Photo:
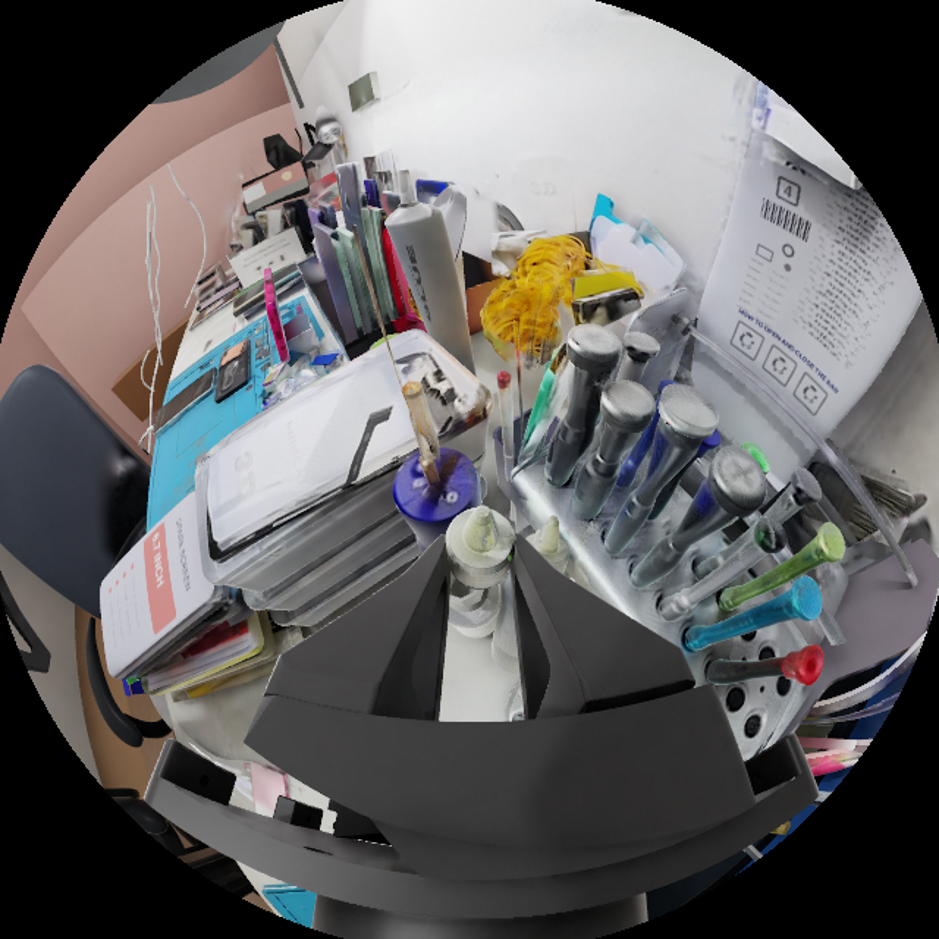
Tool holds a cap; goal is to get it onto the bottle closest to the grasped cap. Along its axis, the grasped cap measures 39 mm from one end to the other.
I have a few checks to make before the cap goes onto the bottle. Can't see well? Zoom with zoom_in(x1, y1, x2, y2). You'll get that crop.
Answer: zoom_in(420, 490, 590, 660)
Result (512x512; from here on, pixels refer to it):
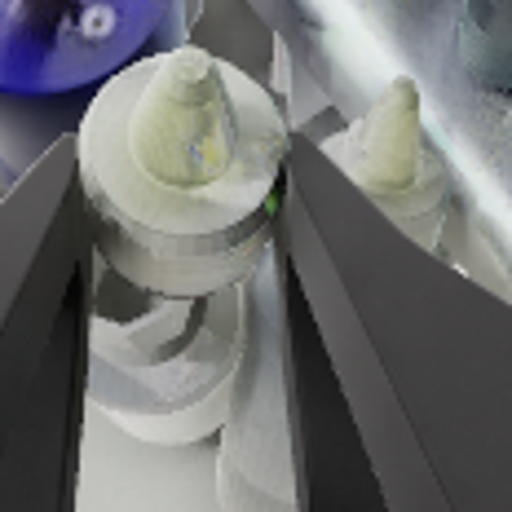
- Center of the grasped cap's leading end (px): [178, 212]
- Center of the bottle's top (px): [121, 275]
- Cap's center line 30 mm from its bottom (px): [180, 104]
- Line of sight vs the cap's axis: 20°
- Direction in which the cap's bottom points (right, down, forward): [0.02, 0.58, 0.81]
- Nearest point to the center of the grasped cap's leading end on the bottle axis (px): [90, 228]
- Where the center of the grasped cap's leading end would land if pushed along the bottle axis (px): [195, 260]
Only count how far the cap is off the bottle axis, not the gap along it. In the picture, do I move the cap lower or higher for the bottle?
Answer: Move it lower in the picture.
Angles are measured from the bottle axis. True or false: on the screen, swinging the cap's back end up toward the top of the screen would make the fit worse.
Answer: True
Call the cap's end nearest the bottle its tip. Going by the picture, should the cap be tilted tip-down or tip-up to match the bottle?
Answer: tip-up
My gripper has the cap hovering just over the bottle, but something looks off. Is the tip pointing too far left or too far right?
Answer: Too far left.
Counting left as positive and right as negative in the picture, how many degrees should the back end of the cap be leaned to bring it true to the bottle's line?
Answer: 6°
